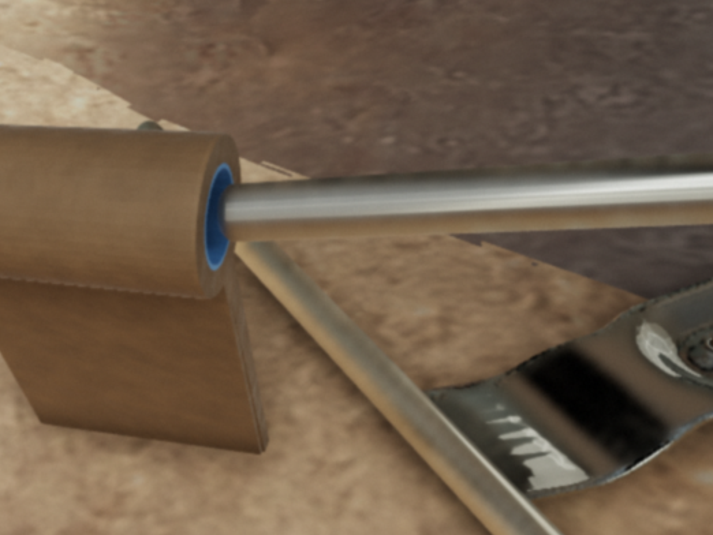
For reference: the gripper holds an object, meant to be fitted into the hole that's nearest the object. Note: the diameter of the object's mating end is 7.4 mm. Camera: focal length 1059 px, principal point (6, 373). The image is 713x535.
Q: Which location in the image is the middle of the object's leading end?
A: (224, 213)

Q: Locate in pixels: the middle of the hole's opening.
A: (219, 217)

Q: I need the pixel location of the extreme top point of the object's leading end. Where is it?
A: (223, 184)

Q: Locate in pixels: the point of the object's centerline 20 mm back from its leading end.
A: (386, 205)

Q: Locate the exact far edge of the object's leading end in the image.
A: (233, 213)

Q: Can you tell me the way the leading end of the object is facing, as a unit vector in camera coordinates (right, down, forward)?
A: [-0.86, -0.03, 0.51]

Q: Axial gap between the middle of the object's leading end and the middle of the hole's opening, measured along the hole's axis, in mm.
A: 1.6 mm

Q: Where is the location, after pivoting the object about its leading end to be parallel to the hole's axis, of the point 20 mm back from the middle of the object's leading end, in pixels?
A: (386, 224)

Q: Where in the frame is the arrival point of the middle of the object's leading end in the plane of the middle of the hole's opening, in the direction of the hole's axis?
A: (211, 212)

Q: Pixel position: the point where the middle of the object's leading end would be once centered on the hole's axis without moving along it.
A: (231, 218)

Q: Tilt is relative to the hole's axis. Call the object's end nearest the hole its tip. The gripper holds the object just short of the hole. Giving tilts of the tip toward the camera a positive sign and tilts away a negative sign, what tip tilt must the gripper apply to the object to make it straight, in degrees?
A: +4°

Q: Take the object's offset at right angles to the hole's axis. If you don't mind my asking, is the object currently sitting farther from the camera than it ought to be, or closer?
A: closer

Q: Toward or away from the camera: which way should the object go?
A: Away from the camera

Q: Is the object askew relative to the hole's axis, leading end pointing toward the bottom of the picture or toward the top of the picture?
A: Down

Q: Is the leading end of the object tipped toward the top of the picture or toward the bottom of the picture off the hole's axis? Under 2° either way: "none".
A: Down

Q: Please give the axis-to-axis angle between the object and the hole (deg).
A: 8
